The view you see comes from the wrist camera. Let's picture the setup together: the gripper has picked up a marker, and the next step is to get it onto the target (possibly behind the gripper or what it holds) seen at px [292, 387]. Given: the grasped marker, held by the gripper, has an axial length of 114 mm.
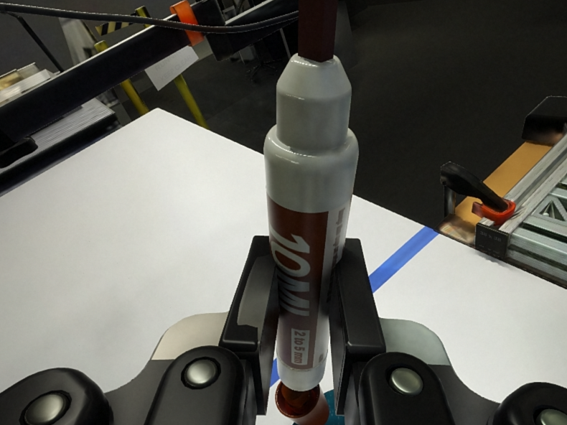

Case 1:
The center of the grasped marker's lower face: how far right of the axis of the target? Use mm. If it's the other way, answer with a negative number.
+5
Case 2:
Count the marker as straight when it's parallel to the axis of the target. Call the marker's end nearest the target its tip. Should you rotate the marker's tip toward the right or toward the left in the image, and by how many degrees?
Toward the right, 19°
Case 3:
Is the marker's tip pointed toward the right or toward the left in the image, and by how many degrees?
Toward the left, 19°
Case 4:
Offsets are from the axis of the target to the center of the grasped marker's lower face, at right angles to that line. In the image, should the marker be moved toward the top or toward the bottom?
Bottom
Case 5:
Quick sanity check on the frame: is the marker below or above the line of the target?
Above
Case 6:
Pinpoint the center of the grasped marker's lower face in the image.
(301, 367)
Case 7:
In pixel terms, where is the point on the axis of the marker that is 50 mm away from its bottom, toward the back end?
(305, 284)
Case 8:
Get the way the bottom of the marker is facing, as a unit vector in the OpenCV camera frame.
[-0.04, 0.68, 0.73]
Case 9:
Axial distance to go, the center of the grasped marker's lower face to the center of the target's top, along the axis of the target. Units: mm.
5 mm
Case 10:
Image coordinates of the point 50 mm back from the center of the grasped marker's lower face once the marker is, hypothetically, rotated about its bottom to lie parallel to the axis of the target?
(244, 289)
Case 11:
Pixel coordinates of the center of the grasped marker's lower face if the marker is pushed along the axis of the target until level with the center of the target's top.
(305, 373)
